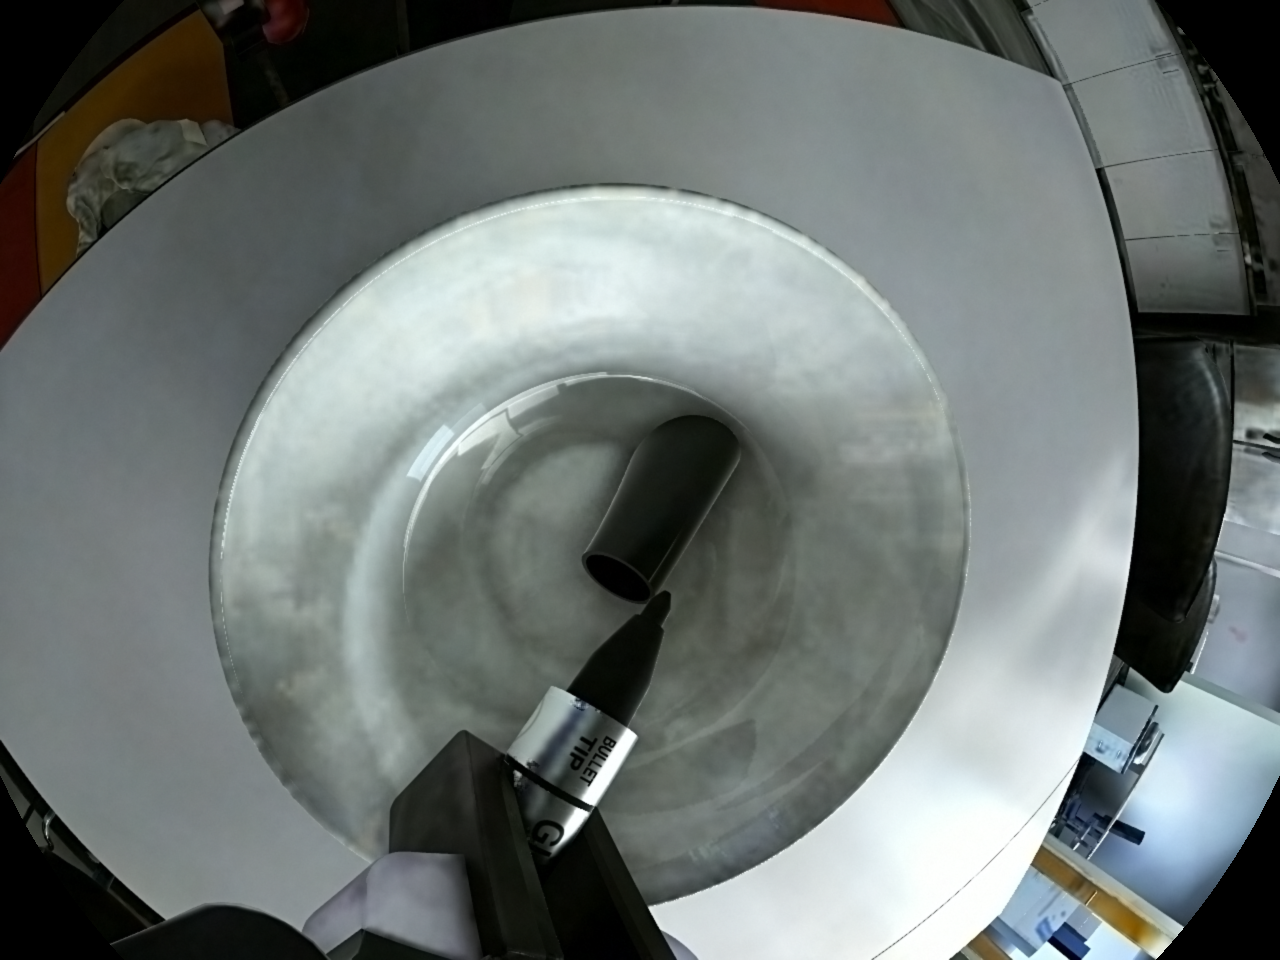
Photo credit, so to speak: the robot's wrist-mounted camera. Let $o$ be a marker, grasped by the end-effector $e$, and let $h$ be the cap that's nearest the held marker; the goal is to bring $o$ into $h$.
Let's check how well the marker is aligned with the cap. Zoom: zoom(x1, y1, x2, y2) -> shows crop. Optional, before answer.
zoom(520, 450, 850, 780)
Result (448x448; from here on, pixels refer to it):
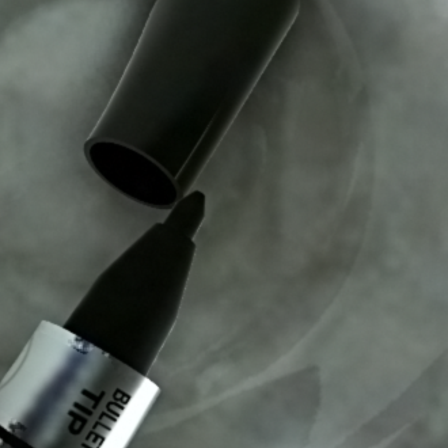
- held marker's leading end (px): (200, 192)
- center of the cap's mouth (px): (132, 174)
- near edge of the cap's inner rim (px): (141, 154)
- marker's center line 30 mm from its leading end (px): (71, 402)
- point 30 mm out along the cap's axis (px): (10, 362)
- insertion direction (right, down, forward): [0.47, -0.67, 0.58]
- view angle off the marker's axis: 67.6°
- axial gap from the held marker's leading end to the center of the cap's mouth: 0.9 mm
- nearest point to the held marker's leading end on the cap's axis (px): (129, 179)
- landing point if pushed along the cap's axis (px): (203, 186)
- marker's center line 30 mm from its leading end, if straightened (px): (75, 404)
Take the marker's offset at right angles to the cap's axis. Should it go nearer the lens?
No
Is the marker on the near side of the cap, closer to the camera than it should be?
Yes
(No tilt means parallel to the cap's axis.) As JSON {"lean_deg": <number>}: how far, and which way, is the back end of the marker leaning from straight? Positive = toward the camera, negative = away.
{"lean_deg": -3.7}
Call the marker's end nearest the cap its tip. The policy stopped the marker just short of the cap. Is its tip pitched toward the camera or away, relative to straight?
Its tip is pitched toward the camera.
